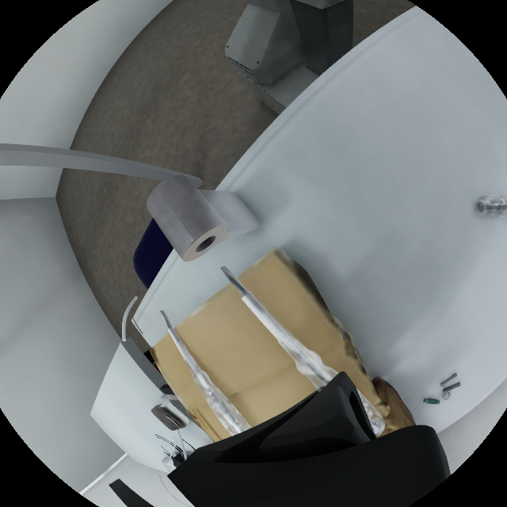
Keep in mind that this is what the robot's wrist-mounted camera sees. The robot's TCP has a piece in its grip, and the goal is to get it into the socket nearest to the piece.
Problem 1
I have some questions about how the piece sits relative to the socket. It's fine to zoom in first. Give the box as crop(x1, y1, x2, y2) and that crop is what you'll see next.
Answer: crop(170, 220, 290, 340)
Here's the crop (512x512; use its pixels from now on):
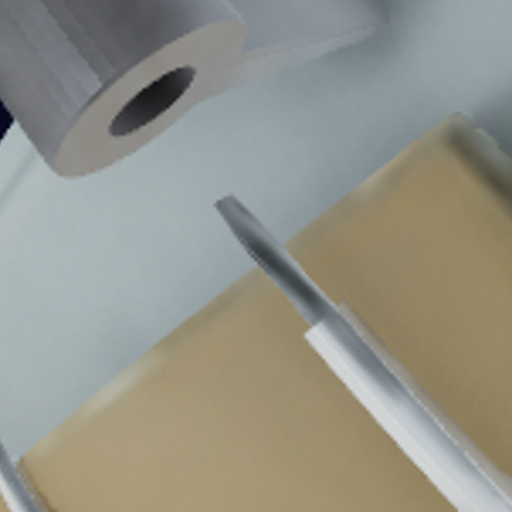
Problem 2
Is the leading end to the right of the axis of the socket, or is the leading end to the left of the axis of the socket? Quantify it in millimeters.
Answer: left, 0.5 mm
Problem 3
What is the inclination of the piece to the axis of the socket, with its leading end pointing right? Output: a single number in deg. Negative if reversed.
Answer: -1
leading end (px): (223, 199)
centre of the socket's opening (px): (152, 102)
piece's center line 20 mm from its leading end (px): (343, 339)
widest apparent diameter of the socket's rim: 108 px
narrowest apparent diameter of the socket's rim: 31 px
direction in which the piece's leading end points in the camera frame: [-0.66, -0.75, 0.09]
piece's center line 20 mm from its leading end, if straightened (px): (340, 342)
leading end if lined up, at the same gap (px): (226, 196)
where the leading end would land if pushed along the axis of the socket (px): (148, 104)
